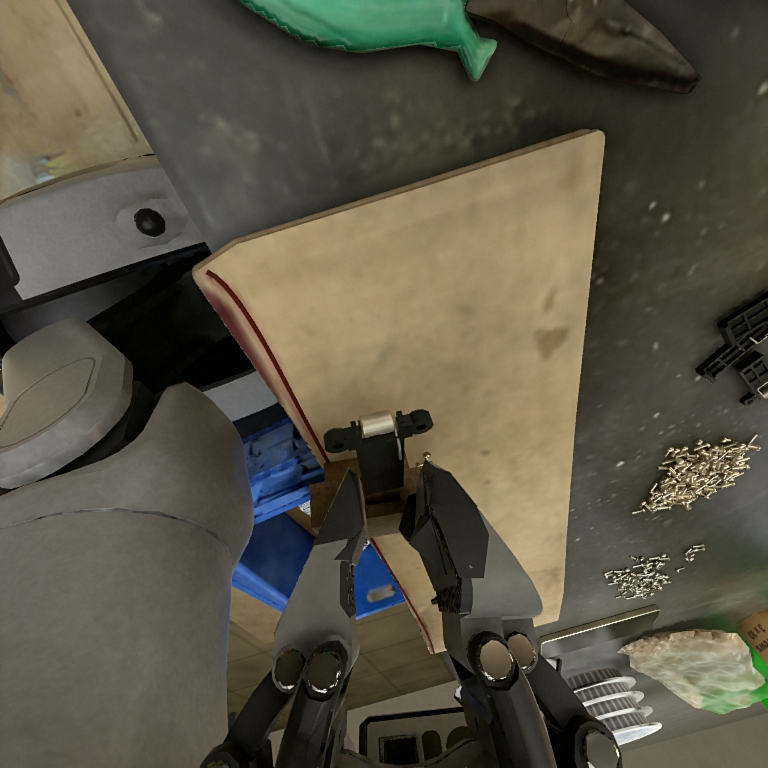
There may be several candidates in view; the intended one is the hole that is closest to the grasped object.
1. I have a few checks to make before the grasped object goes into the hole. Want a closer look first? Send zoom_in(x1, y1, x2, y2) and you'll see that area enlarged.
zoom_in(310, 420, 450, 560)
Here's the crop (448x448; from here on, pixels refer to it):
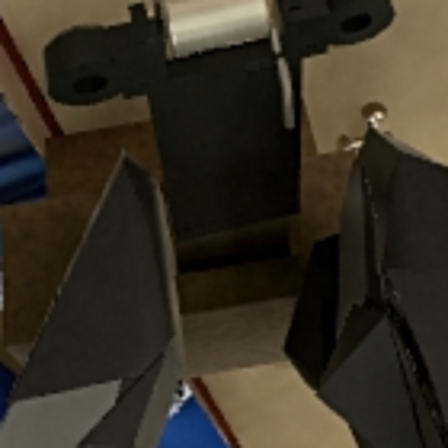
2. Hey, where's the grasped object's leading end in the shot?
[232, 205]
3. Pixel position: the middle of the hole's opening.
[232, 229]
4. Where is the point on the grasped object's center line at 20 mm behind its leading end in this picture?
[225, 133]
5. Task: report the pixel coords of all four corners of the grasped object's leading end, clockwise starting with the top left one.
[166, 193], [285, 165], [299, 217], [178, 247]
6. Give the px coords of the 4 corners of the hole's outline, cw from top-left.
[162, 205], [291, 184], [304, 253], [170, 276]
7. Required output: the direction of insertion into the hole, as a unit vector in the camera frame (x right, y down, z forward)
[0.02, 0.53, 0.85]
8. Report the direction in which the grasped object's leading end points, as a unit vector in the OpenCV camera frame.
[0.03, 0.61, 0.79]
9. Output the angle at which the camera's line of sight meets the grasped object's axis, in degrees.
22
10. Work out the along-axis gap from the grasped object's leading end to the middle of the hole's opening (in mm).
10.2
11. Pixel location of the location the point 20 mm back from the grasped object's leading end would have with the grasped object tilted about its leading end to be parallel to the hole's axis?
[227, 149]
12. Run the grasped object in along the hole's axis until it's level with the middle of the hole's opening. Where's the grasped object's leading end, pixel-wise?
[234, 229]
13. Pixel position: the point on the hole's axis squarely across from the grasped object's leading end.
[230, 205]
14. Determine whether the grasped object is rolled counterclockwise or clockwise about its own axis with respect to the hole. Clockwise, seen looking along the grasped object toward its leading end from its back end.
Counterclockwise
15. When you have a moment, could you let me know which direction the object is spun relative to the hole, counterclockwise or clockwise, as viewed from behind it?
Counterclockwise
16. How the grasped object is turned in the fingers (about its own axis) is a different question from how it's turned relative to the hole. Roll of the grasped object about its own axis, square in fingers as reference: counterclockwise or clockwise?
Counterclockwise
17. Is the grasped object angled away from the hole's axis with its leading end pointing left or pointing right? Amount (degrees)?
0°
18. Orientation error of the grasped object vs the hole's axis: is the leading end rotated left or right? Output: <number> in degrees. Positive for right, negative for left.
0
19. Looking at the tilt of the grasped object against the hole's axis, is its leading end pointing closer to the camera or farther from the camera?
Closer
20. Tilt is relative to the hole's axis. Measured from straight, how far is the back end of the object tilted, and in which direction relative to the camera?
5°, away from the camera
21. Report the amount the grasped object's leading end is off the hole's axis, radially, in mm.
0.3
